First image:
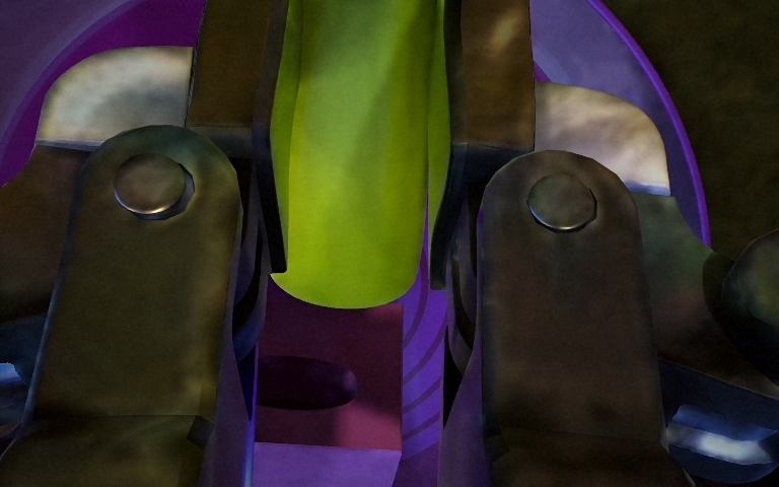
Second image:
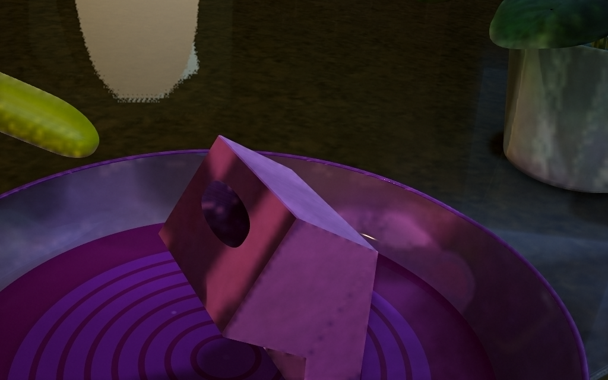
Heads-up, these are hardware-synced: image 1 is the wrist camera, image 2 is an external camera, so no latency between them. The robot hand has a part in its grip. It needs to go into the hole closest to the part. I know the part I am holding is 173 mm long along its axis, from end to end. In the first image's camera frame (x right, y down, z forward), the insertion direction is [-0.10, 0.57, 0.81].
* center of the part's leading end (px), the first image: (340, 299)
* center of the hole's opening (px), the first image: (291, 382)
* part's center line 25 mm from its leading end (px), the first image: (349, 205)
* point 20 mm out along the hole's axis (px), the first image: (293, 331)
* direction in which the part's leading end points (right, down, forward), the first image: [-0.09, 0.58, 0.81]
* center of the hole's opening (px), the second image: (224, 212)
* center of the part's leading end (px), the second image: (95, 140)
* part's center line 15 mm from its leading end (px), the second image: (32, 114)
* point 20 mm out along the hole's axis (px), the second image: (157, 186)
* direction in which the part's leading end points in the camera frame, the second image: [0.70, 0.32, 0.64]
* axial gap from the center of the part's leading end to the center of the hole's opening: 35.5 mm
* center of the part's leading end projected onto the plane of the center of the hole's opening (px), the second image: (218, 191)
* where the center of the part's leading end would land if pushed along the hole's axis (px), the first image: (329, 396)
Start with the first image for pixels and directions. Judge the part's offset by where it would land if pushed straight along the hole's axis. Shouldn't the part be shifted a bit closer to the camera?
No
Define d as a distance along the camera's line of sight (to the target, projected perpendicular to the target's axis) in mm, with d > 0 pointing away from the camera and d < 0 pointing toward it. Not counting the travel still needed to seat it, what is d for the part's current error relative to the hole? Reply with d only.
-2.4
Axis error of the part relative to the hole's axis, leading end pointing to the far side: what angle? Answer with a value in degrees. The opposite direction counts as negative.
0
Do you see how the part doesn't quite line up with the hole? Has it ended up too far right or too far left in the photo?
It's ended up too far right.
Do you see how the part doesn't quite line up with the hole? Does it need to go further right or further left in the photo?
It needs to go further left.
